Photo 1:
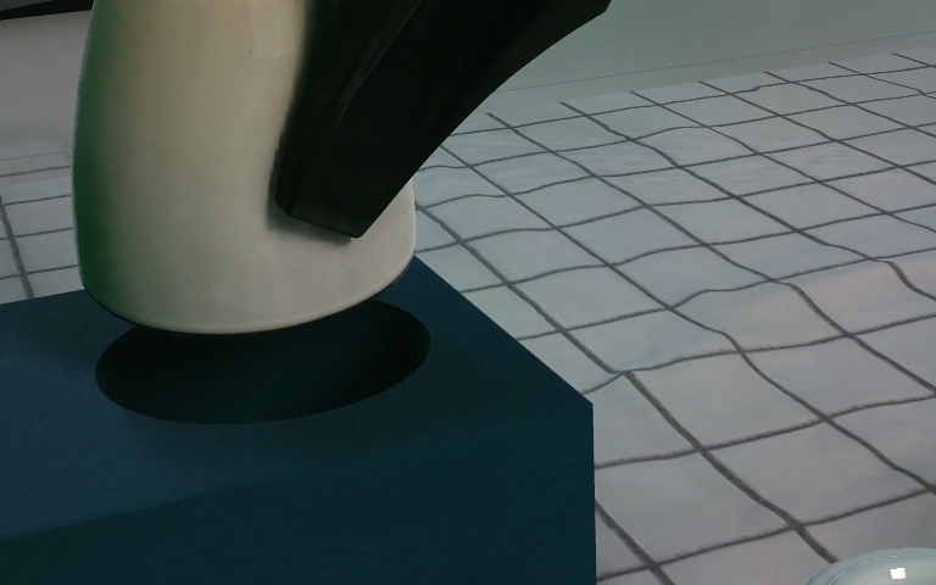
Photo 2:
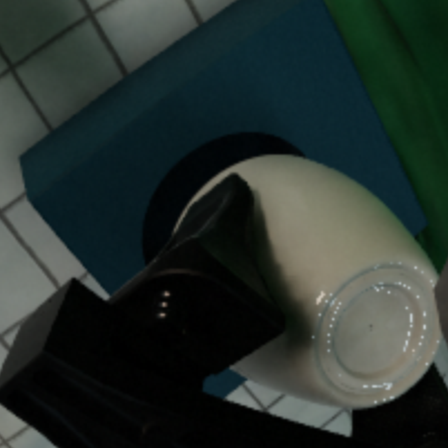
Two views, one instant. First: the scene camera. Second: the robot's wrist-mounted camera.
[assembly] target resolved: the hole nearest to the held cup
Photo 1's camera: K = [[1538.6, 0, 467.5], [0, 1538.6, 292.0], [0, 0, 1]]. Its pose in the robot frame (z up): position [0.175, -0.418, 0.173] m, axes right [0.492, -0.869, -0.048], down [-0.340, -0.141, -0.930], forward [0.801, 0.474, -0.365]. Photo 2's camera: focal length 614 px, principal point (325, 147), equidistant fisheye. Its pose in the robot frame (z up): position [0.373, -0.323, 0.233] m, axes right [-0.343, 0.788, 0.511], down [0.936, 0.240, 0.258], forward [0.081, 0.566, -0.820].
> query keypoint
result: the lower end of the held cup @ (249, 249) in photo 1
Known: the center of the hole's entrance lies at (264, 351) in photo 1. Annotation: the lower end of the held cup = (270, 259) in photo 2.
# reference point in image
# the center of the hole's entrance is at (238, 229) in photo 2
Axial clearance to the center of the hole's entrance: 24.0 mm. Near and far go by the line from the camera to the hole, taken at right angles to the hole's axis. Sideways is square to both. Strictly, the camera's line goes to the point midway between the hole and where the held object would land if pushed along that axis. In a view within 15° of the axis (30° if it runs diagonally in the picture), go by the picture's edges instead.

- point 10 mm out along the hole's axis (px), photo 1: (260, 311)
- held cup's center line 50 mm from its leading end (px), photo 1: (231, 45)
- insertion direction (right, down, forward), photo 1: [0.05, 0.93, 0.36]
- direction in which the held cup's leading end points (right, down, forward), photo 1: [0.00, 0.84, 0.54]
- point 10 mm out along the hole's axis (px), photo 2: (249, 239)
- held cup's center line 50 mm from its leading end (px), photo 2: (334, 303)
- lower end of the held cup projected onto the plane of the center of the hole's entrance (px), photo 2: (243, 234)
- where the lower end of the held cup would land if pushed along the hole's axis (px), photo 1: (259, 346)
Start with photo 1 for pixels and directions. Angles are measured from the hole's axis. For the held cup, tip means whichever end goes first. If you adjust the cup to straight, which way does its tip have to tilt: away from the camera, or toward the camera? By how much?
Toward the camera, 11 degrees
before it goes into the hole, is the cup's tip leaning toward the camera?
no
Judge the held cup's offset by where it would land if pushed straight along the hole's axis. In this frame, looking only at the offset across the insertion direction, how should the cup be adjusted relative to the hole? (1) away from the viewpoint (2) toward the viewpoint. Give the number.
2
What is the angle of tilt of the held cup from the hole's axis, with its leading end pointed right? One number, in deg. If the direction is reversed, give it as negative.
-1
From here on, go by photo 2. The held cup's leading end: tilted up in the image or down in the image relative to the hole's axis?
down
